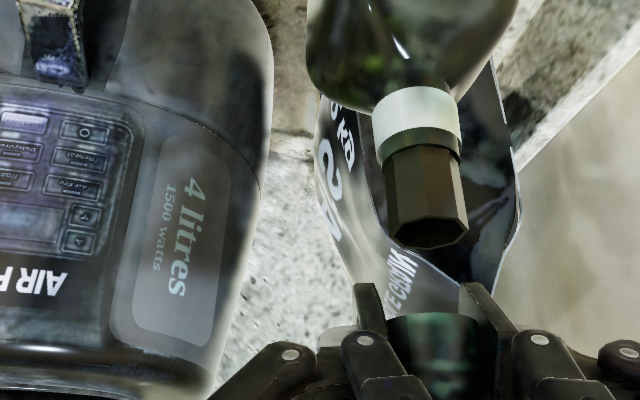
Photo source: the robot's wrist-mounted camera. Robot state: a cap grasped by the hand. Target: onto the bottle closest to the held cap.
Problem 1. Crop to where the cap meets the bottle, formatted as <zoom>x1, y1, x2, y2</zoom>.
<zoom>300, 130, 560, 390</zoom>
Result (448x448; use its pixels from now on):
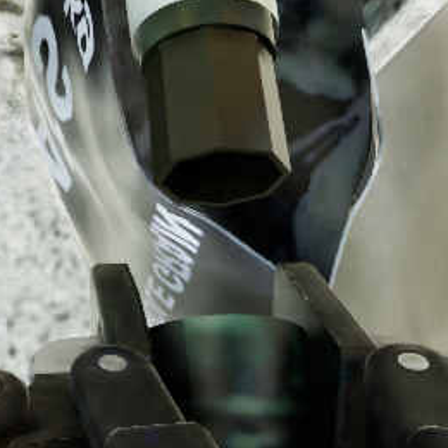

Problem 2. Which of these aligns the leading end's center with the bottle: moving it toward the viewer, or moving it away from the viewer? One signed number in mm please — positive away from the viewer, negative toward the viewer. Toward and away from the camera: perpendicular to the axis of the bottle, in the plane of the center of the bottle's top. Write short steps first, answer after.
Leading end at [217, 341], bottle at [221, 178]
Gap along the axis ≈ 29.2 mm
Pushed straight on, it lands at [201, 192]
Its miss has a component of 12.0 px away from the viewer
Scale that way ≈ 2.27 px/mm
Offset = 12.0 / 2.27 = 5.3 mm
Answer: -5.3

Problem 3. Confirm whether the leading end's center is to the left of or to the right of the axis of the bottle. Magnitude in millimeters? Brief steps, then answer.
Leading end at [217, 341], bottle at [221, 178]
Gap along the axis ≈ 29.2 mm
Pushed straight on, it lands at [201, 192]
Its miss has a component of 21.2 px to the left
Scale that way ≈ 5.31 px/mm
Offset = 21.2 / 5.31 = 4.0 mm
Answer: Left, 4.0 mm

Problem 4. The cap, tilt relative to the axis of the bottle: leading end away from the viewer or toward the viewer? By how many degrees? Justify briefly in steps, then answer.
If it were straight, the cap would be seen about 74° from end-on
It's seen about 74° from end-on
Its rear end leans 74 - 74 = 0°
Answer: 0 deg

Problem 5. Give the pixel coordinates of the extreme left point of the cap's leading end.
[131, 347]

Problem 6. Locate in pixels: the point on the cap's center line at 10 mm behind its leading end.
[224, 399]

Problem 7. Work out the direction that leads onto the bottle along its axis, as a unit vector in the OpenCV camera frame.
[0.01, -0.86, 0.51]

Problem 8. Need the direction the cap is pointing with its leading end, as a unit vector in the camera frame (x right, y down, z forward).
[0.00, -0.86, 0.52]

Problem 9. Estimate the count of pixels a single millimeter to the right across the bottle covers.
5.4

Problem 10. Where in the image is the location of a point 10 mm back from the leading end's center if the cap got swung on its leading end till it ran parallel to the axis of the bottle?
[223, 399]
